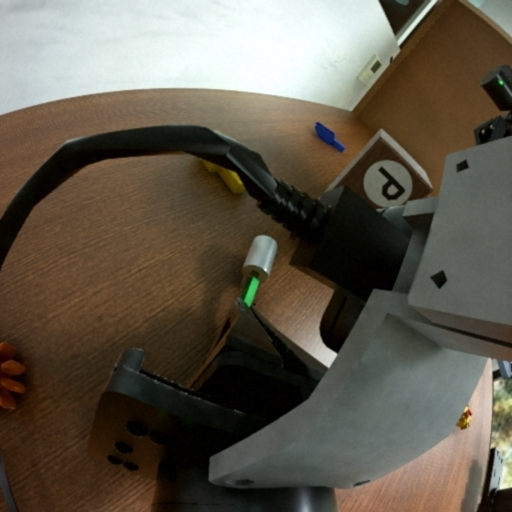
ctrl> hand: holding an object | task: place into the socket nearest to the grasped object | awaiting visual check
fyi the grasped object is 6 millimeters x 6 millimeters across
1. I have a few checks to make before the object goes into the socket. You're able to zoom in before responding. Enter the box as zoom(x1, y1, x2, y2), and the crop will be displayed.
zoom(200, 240, 300, 340)
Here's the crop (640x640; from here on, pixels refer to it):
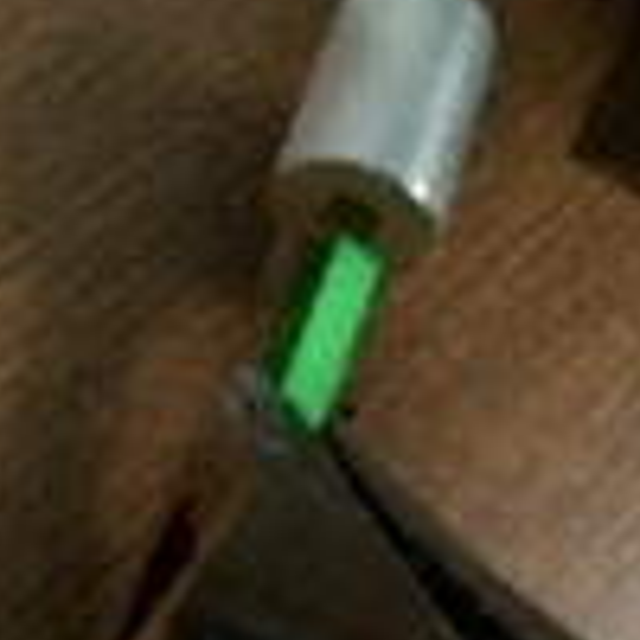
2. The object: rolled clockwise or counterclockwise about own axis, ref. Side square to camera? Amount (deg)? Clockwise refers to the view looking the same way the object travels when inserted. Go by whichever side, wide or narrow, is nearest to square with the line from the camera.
Unclear from this view: probably between 68 degrees clockwise and 26 degrees clockwise. I'd look again from closer, or from another side.
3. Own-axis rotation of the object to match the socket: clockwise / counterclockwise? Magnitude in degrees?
Hard to tell from this view: probably between 1 degree clockwise and 40 degrees counterclockwise. A closer look or another angle would help.
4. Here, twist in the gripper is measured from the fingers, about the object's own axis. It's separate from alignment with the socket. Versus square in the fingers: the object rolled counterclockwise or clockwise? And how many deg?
Hard to tell from this view: probably between 43 degrees clockwise and 2 degrees clockwise. A closer look or another angle would help.
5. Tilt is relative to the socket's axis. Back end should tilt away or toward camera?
toward
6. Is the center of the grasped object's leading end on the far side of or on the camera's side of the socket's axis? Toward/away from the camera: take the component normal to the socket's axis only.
Far side
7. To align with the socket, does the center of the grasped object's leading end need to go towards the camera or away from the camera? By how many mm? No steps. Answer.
3 mm towards
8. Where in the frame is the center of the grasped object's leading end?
(347, 240)
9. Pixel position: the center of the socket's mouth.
(352, 219)
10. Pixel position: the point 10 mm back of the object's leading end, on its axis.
(318, 317)
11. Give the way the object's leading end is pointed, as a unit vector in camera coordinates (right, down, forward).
[0.29, -0.74, 0.61]
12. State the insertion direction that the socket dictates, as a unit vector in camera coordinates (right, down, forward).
[0.25, -0.69, 0.68]
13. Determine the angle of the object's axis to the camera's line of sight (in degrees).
57
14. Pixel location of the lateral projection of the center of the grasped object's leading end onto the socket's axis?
(351, 220)
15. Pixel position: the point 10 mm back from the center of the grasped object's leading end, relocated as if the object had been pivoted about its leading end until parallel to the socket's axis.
(322, 313)
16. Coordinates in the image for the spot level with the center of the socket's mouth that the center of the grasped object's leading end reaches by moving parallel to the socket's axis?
(348, 238)
